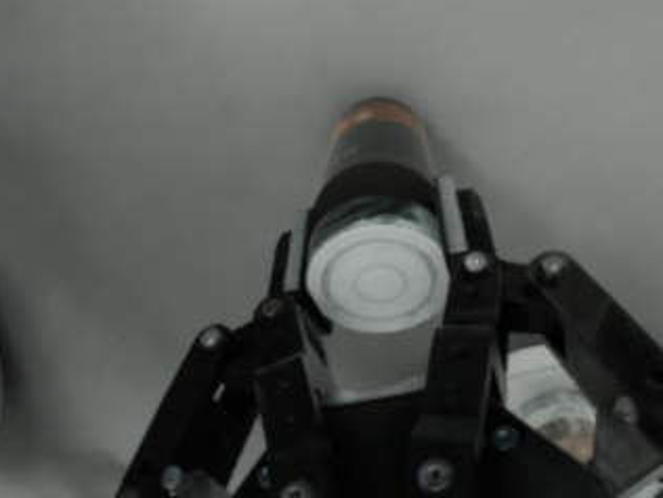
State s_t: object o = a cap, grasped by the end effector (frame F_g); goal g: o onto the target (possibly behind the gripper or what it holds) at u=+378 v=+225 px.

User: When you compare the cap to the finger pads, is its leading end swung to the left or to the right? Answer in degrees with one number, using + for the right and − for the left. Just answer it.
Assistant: -1
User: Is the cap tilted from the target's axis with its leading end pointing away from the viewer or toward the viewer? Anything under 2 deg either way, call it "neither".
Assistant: Toward
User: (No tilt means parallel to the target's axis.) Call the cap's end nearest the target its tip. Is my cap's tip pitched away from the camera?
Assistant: No.
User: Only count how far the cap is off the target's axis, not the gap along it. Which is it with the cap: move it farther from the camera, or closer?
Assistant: Move it closer to the camera, 4.8 mm.
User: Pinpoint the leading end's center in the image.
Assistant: (378, 253)
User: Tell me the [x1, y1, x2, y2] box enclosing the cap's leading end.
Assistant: [308, 196, 448, 301]
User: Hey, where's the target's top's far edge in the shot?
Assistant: (378, 283)
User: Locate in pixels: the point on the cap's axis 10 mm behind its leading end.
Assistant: (380, 277)
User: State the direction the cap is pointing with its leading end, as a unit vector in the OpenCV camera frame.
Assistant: [-0.15, -0.66, 0.74]
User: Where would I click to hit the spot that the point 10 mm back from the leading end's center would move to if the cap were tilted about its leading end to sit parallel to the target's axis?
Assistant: (378, 270)
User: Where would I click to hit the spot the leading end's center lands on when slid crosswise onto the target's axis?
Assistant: (378, 238)
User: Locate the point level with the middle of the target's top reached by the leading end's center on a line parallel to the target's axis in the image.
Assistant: (378, 240)
